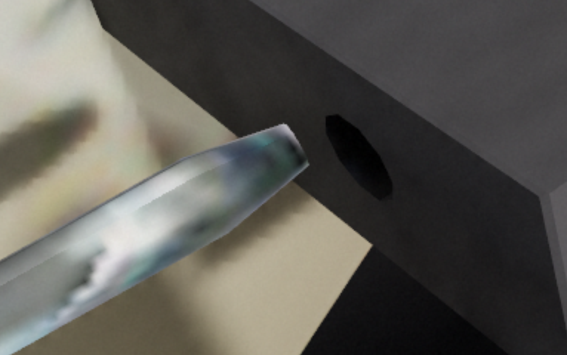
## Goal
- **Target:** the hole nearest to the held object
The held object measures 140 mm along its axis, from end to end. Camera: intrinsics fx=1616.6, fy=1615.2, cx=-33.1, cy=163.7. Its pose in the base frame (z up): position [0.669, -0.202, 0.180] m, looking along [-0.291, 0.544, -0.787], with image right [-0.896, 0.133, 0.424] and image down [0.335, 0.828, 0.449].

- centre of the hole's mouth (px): (358, 157)
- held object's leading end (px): (296, 144)
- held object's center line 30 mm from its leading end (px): (44, 285)
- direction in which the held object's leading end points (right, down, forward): [0.87, -0.49, -0.05]
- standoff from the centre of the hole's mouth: 4.9 mm
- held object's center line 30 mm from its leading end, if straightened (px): (59, 305)
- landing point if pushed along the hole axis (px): (333, 118)

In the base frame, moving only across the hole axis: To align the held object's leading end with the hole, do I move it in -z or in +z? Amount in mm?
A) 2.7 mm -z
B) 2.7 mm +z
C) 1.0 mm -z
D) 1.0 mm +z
B

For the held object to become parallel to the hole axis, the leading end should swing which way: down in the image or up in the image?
up

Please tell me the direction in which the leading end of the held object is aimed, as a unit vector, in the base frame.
[-0.93, -0.32, 0.19]

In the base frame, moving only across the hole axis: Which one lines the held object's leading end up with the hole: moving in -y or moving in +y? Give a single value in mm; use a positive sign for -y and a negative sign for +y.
-3.8

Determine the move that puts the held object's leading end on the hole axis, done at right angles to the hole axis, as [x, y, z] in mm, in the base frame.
[-1.1, 3.8, 2.7]

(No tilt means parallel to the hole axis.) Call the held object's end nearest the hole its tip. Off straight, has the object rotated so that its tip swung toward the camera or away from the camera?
Toward the camera

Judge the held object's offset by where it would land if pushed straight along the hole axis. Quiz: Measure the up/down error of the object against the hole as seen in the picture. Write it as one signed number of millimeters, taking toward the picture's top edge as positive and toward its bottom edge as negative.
+4.8 mm
